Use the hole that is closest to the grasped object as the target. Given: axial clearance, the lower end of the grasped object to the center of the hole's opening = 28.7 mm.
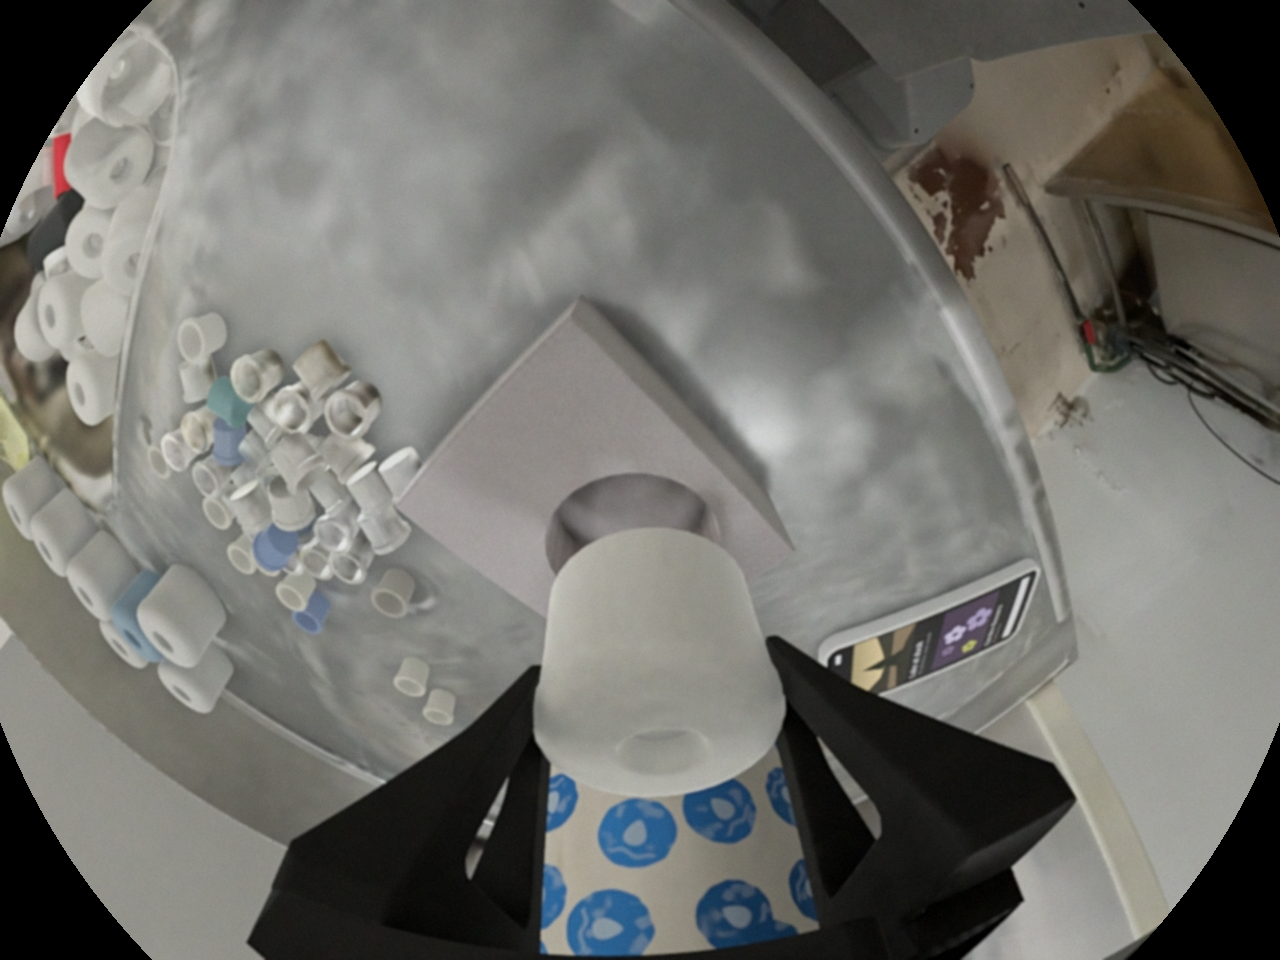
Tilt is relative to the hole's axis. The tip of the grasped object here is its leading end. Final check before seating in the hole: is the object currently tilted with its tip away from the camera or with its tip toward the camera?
It is tilted with its tip 4° away from the camera.
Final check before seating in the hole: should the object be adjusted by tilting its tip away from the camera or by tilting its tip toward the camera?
It should be adjusted by tilting its tip 4° toward the camera.
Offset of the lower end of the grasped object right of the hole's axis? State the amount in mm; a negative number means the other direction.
4
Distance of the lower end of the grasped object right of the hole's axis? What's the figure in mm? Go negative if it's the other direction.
4
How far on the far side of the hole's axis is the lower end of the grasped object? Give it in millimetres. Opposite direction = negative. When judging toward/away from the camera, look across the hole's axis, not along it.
0
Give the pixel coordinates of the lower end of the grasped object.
[649, 610]
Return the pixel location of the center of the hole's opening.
[632, 549]
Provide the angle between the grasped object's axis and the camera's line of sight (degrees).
43 deg
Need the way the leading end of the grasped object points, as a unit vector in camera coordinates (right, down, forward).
[-0.04, -0.45, 0.89]
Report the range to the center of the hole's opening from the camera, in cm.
15.9 cm
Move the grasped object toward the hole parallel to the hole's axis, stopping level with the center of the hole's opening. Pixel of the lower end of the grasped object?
[645, 548]
